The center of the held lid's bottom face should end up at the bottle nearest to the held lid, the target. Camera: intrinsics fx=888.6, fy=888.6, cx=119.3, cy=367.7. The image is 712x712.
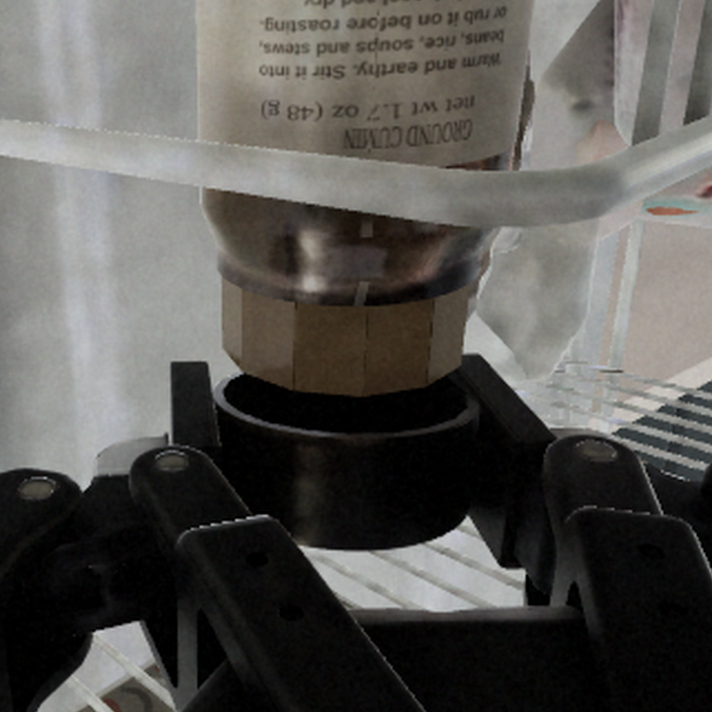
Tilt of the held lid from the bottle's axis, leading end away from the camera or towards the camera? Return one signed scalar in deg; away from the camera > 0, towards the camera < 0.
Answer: 9
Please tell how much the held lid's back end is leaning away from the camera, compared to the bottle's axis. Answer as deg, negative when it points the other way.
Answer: -9
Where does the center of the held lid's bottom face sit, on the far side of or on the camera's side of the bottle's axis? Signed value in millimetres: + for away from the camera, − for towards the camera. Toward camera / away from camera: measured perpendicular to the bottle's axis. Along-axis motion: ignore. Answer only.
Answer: 0
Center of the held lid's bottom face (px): (341, 393)
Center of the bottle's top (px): (340, 345)
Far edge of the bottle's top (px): (342, 304)
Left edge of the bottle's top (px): (224, 340)
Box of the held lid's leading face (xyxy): [212, 358, 479, 438]
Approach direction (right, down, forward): [-0.06, -0.91, -0.41]
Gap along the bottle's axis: 9 mm
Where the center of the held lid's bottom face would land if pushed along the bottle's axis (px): (343, 345)
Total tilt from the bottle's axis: 9 deg
